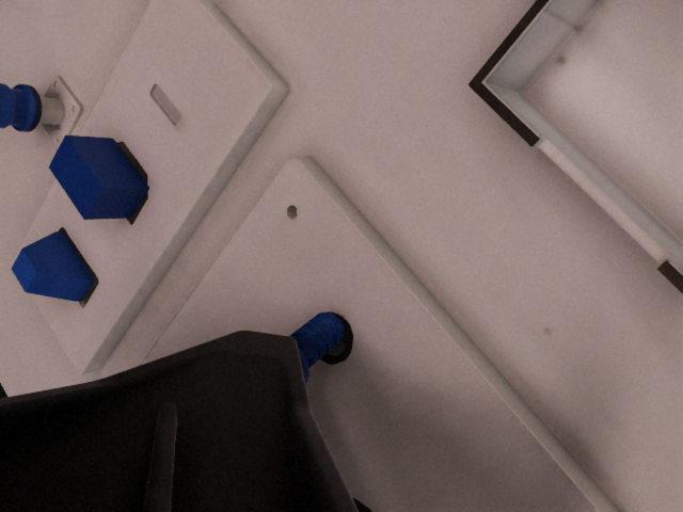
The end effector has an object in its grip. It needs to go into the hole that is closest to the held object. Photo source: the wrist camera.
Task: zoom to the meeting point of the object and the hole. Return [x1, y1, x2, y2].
[260, 270, 380, 390]
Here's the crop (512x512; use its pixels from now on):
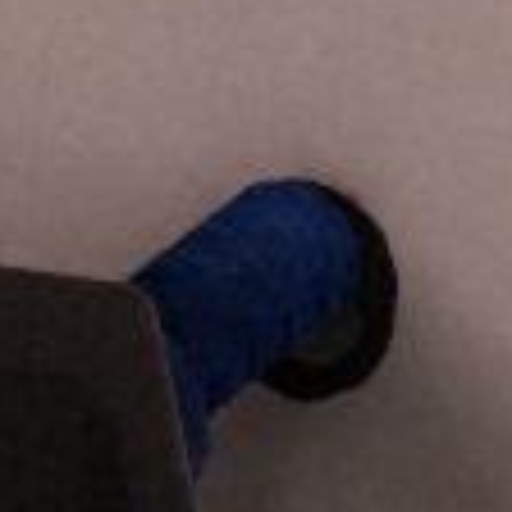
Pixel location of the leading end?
(294, 245)
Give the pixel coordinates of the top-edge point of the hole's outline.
(280, 214)
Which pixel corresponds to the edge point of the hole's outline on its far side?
(241, 306)
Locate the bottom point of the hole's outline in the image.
(323, 366)
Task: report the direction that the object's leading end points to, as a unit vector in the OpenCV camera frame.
[0.47, -0.31, 0.83]
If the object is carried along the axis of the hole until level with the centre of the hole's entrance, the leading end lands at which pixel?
(319, 238)
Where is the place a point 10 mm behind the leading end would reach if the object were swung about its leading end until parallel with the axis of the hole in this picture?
(185, 275)
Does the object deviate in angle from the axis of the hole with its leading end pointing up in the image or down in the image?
up
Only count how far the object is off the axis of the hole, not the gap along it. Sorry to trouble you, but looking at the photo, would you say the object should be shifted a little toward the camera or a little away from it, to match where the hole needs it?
away
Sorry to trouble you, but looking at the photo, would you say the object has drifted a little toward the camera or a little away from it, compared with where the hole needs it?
toward
